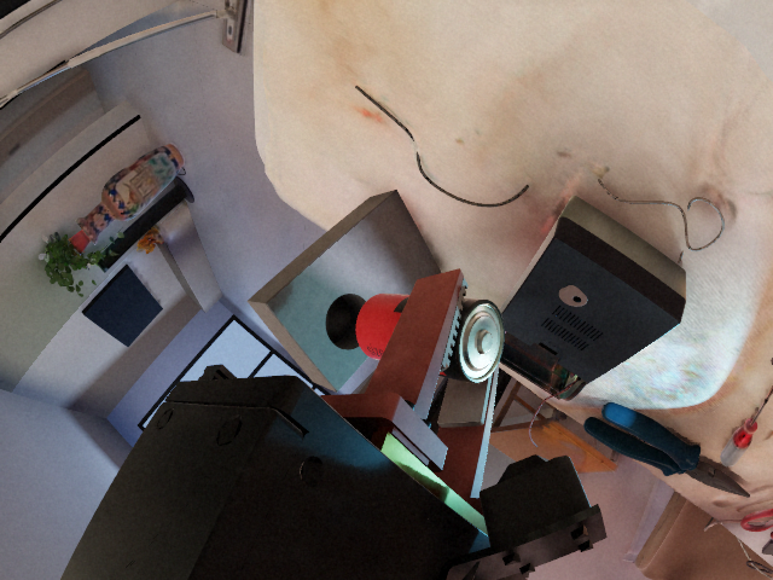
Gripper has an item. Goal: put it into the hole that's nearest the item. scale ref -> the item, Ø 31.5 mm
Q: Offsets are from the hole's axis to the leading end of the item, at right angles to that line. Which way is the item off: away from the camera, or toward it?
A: toward
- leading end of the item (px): (381, 326)
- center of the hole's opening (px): (349, 321)
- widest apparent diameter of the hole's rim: 56 px
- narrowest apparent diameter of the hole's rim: 46 px
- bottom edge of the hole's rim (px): (345, 349)
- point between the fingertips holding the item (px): (461, 316)
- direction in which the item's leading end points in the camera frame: [-0.66, -0.03, 0.75]
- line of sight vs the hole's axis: 35°
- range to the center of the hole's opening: 21.6 cm
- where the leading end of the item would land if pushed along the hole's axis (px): (336, 319)
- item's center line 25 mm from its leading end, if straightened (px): (419, 331)
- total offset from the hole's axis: 9 mm
